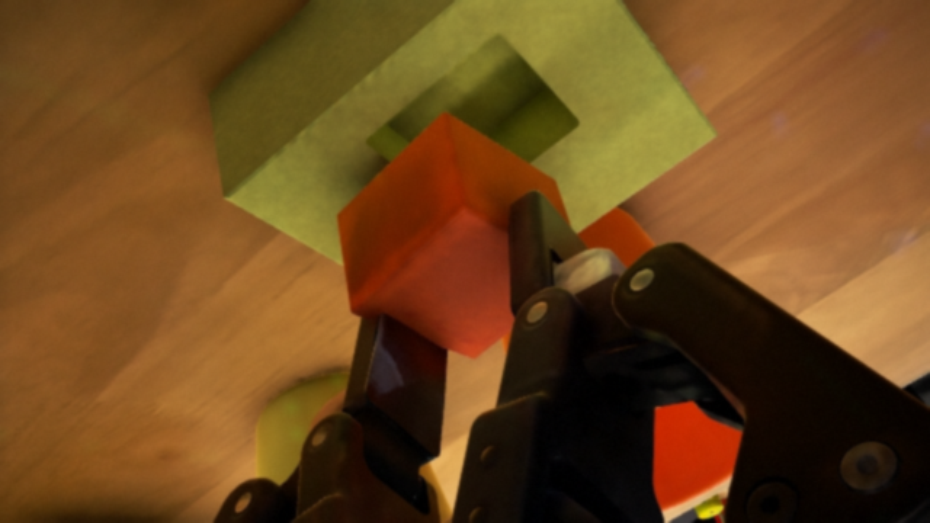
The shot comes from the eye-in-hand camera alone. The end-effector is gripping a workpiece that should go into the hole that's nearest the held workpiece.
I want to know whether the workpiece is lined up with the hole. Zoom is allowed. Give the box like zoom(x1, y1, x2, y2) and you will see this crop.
zoom(120, 0, 620, 500)
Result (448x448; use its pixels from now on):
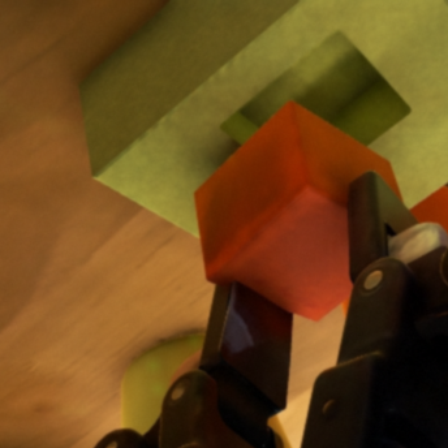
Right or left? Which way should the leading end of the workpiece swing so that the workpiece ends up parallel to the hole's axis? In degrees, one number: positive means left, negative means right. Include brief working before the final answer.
Leading end at (293, 176)
20 mm back along its center line: (307, 236)
If it were straight, that would be at (315, 233)
The difference has a component of 8.9 px left
At about 4.21 px/mm, that's 8.9 / 4.21 = 2.1 mm
Its back end leans asin(2.1 / 20) = 6° that way, so its leading end points right
Answer: 6
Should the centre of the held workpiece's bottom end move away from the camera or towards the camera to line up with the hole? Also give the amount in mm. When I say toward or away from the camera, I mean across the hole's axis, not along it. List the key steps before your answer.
Leading end at (293, 176), hole at (320, 118)
Gap along the axis ≈ 9.6 mm
Pushed straight in, it lands at (283, 150)
Its miss has a component of 15.7 px away from the camera
Scale that way ≈ 2.78 px/mm
Offset = 15.7 / 2.78 = 5.6 mm
Answer: towards, 5.6 mm
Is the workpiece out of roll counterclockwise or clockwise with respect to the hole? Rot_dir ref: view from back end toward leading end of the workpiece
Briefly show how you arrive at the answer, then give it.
Across its leading end, its midline runs from (246, 217) to (344, 130)
Matched to the hole, that would run from (237, 212) to (353, 136)
So it's rolled about 10° counterclockwise
Answer: counterclockwise
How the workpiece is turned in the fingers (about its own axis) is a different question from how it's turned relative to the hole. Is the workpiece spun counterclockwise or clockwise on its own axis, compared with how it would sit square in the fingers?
counterclockwise
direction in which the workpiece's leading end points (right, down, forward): [-0.18, -0.77, 0.62]
